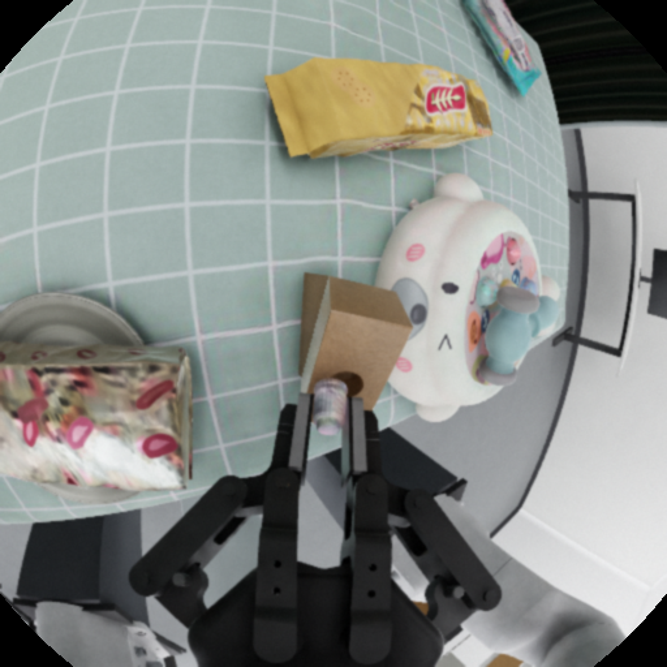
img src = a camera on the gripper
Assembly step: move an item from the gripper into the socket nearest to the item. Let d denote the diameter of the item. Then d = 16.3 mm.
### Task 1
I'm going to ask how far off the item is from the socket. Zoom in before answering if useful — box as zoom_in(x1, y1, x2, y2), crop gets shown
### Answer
zoom_in(260, 330, 400, 470)
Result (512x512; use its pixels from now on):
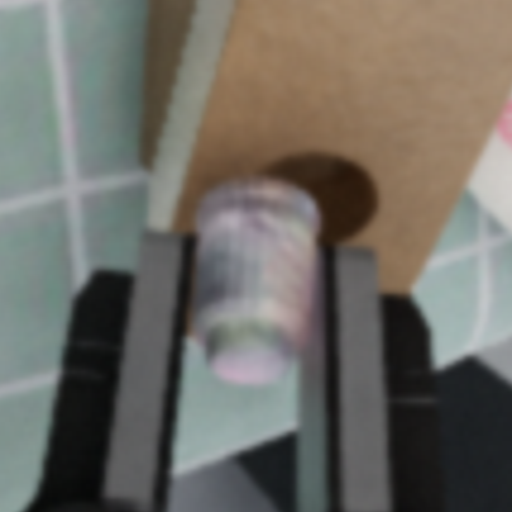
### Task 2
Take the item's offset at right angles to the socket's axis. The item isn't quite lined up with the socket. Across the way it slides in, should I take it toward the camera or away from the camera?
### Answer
away
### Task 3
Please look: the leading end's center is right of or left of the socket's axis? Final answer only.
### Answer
Left
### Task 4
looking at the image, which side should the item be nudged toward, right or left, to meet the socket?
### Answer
right
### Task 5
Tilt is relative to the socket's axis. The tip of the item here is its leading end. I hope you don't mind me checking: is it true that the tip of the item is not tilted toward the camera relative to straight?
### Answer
No
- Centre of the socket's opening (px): [310, 203]
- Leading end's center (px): [258, 214]
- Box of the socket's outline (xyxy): [241, 152, 378, 249]
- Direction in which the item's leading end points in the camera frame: [0.04, -0.62, 0.78]
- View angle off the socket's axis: 44°
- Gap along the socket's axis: 3 mm
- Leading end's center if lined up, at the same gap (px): [311, 219]
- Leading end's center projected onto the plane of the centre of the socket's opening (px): [257, 198]
